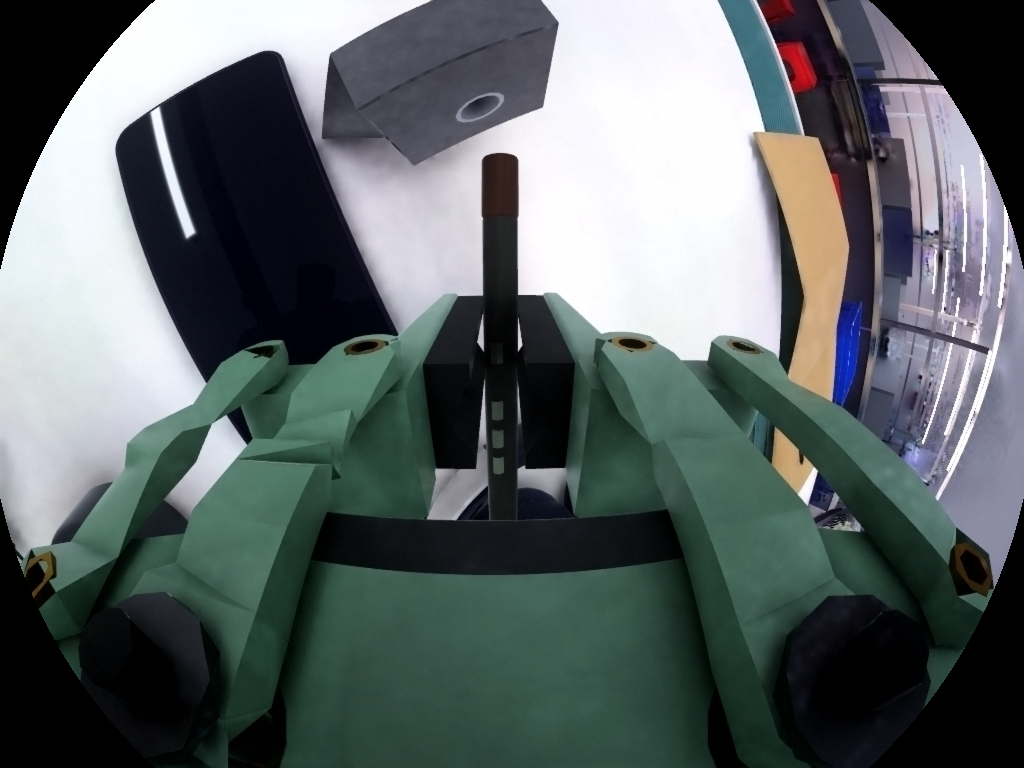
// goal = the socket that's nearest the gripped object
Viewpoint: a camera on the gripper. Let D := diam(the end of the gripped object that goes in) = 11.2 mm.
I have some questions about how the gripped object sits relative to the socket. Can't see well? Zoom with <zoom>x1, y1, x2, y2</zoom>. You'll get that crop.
<zoom>390, 80, 600, 290</zoom>
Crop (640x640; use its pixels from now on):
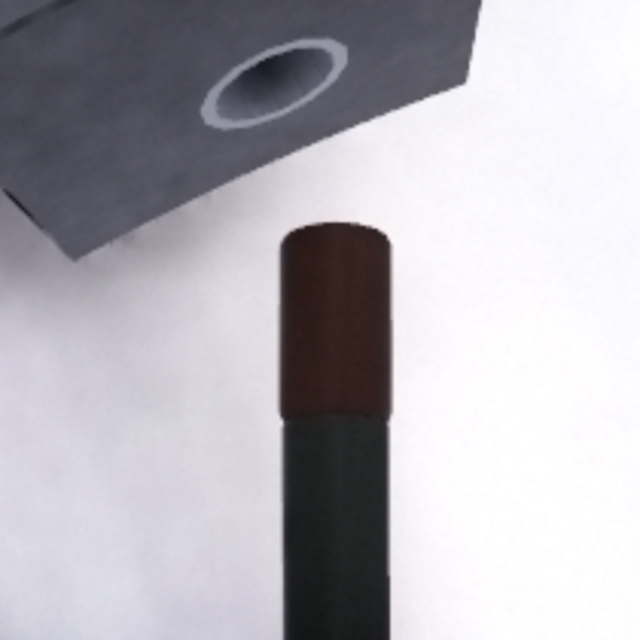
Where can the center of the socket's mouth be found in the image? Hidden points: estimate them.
[275, 84]
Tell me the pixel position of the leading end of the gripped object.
[335, 235]
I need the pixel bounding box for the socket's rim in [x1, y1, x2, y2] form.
[215, 47, 333, 120]
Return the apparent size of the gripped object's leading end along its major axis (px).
112
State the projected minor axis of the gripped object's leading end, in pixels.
36
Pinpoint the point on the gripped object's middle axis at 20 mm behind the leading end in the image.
[335, 423]
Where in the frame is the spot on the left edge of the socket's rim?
[216, 114]
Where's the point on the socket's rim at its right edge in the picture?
[334, 56]
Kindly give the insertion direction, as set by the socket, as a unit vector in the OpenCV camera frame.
[-0.44, -0.86, -0.26]
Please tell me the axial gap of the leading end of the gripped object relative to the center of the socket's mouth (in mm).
19
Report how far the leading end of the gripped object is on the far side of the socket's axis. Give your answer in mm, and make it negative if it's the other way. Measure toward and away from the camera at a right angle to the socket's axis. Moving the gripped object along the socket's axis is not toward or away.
-1
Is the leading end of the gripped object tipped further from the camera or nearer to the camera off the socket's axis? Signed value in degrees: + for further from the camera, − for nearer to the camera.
4.6
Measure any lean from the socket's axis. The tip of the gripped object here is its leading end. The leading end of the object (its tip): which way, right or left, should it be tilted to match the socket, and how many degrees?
Left, 25.3°
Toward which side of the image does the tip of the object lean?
Right
